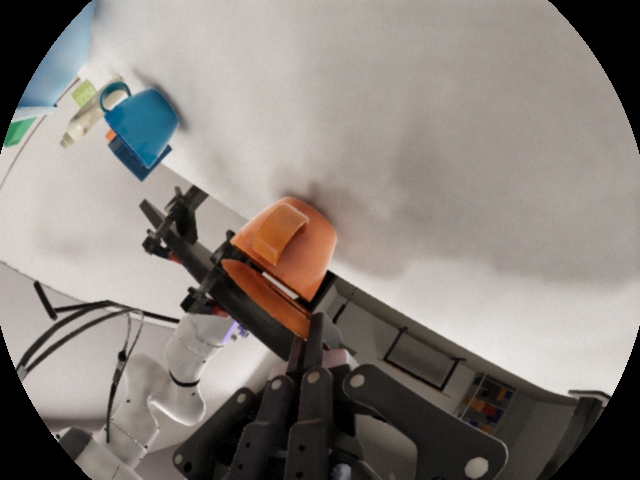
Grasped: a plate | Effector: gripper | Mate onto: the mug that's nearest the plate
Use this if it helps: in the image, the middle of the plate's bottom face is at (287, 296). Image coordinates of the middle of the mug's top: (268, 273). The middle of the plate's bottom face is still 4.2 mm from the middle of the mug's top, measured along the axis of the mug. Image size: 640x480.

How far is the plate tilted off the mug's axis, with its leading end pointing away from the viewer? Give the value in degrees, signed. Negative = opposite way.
-3

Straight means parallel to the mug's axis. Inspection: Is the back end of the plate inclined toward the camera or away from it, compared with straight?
The back end is inclined 3° away from the camera.

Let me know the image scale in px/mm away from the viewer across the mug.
0.1

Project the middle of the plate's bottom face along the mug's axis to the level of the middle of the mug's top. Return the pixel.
(291, 291)

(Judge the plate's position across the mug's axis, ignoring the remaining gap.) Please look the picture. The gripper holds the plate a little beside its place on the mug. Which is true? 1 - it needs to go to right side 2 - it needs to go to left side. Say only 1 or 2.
2

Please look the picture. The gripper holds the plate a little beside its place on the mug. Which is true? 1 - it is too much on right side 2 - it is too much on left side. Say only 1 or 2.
1

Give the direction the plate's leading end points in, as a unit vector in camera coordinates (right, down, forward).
[0.61, -0.75, 0.23]

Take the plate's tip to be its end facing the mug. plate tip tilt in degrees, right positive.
3

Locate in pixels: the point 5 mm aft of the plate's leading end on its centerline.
(282, 302)
